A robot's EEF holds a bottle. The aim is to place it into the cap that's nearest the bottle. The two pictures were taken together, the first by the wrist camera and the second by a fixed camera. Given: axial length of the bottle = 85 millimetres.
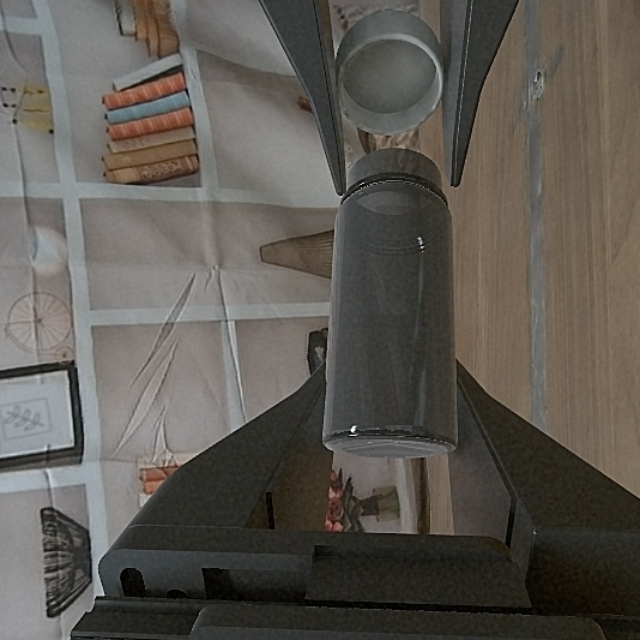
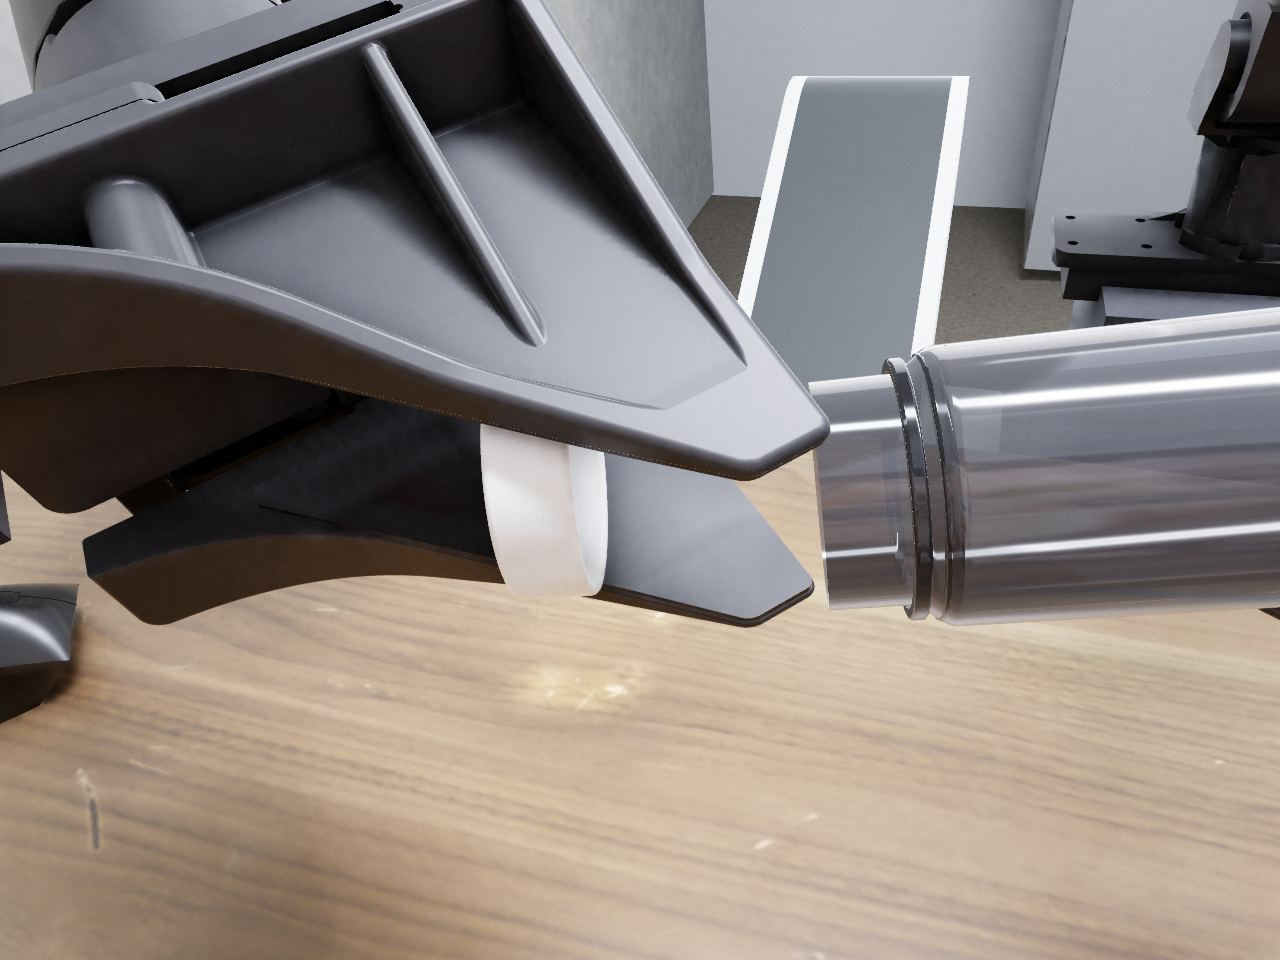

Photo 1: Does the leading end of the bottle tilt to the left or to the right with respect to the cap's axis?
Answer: Right
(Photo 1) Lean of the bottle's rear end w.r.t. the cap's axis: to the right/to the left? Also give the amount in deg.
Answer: 4 degrees left
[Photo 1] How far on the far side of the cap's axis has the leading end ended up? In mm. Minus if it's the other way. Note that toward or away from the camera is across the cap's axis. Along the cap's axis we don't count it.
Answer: 7.8
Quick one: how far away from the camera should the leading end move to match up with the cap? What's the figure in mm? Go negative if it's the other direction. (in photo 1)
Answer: -7.8
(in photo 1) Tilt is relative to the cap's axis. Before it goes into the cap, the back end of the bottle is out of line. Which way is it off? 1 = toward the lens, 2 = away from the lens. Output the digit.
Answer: 2
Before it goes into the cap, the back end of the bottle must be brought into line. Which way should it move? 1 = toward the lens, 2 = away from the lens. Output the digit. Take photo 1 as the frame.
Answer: 1
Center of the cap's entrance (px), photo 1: (390, 91)
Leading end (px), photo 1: (394, 184)
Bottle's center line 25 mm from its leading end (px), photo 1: (392, 252)
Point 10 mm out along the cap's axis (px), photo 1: (391, 113)
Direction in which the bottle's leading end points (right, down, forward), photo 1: [0.03, -0.96, 0.29]
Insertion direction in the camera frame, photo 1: [-0.04, -0.94, 0.33]
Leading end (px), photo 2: (818, 495)
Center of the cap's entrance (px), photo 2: (589, 468)
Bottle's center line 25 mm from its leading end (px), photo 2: (1016, 479)
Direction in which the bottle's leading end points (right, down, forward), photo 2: [-0.98, 0.09, 0.17]
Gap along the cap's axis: 31.0 mm
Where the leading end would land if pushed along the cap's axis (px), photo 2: (587, 513)
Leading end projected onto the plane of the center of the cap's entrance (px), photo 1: (389, 112)
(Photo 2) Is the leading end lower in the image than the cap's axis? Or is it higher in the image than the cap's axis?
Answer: Lower
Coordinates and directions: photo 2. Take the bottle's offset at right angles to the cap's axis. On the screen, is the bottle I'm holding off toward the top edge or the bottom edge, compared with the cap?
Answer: bottom
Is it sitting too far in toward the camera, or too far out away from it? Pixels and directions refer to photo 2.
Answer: Too far in toward the camera
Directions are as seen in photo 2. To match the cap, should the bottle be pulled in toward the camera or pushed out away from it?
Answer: Pushed out
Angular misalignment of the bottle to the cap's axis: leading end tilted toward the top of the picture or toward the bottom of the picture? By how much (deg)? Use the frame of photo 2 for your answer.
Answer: 1 degree down
